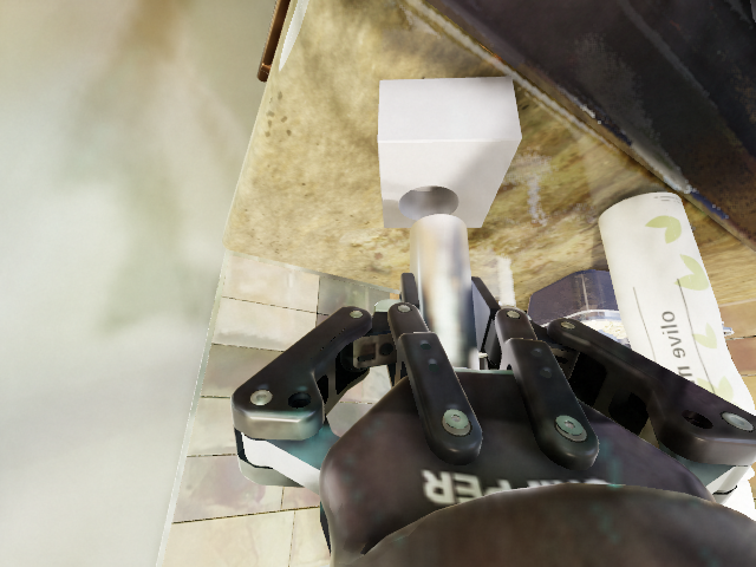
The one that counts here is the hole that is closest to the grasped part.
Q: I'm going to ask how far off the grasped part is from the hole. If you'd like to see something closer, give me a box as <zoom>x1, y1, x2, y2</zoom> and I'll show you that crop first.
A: <zoom>290, 120, 540, 370</zoom>
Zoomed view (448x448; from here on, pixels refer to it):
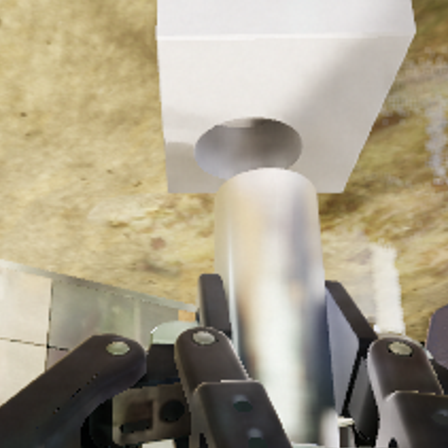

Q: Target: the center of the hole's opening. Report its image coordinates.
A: [247, 151]

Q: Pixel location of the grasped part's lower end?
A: [264, 198]

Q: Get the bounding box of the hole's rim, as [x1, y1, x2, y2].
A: [193, 117, 302, 180]

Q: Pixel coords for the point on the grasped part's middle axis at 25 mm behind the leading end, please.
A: [267, 270]

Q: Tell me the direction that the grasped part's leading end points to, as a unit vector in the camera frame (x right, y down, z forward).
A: [0.05, -0.90, 0.44]

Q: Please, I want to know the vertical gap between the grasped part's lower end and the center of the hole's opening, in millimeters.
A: 21.1

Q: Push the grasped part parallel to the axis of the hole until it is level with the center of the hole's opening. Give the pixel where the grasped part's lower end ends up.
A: [262, 141]

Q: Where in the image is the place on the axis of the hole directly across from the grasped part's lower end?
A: [249, 207]

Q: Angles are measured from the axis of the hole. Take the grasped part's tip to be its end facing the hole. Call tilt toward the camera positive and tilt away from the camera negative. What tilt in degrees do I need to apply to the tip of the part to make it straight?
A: +5°

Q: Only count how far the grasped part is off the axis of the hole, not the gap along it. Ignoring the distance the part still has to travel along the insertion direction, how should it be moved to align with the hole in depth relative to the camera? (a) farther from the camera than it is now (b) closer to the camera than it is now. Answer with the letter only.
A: a

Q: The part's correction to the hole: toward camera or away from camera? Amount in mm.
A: Away from camera, 5.0 mm.

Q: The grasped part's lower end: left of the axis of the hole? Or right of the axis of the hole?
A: right

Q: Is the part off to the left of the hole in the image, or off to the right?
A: It's off to the right.

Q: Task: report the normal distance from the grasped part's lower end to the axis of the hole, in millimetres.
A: 6.9
